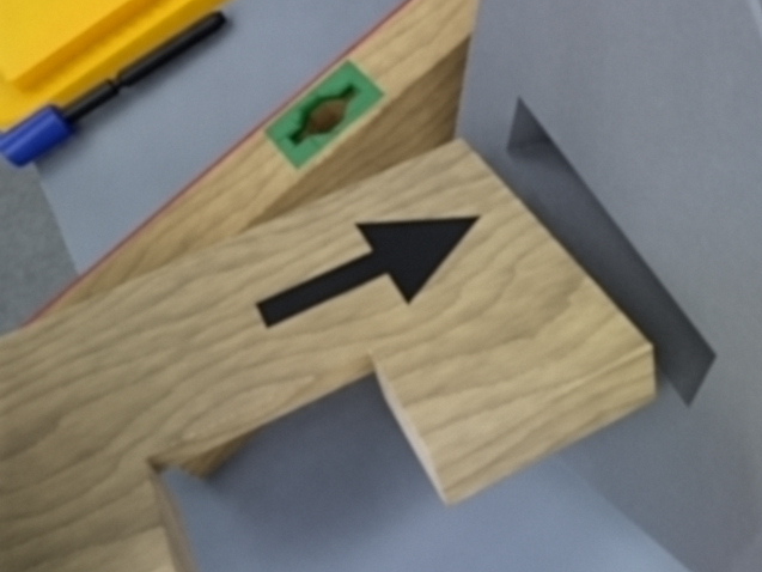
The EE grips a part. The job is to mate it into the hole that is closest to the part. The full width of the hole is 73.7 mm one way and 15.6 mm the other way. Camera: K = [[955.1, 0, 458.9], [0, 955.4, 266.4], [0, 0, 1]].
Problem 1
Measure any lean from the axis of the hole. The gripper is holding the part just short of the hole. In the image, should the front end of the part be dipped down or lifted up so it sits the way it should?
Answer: down

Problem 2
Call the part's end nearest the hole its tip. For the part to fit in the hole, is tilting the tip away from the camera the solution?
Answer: Yes

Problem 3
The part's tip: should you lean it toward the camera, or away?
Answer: away
